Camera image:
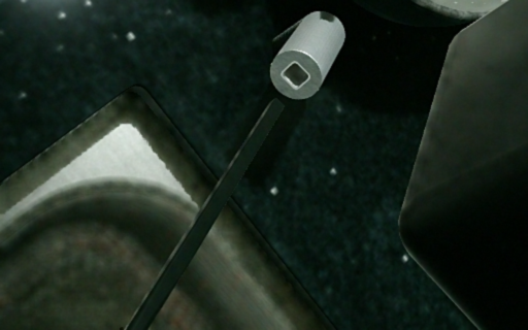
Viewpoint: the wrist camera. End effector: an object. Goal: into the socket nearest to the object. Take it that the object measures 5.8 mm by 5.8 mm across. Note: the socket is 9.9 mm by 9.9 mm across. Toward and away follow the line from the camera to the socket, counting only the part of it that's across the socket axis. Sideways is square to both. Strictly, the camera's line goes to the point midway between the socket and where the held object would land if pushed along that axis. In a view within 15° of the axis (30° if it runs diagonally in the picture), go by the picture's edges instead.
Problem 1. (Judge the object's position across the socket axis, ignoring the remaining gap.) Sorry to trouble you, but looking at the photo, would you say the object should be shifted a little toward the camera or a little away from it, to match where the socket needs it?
toward
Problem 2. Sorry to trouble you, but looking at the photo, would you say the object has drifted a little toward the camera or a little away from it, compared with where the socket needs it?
away
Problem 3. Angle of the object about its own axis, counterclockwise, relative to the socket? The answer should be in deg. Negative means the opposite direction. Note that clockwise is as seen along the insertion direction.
-1
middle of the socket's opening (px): [295, 75]
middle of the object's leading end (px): [277, 104]
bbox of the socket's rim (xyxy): [281, 61, 310, 89]
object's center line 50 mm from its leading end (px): [238, 165]
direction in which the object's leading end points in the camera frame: [0.30, -0.54, 0.79]
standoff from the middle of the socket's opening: 23.3 mm
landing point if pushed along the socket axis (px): [291, 81]
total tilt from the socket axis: 1°
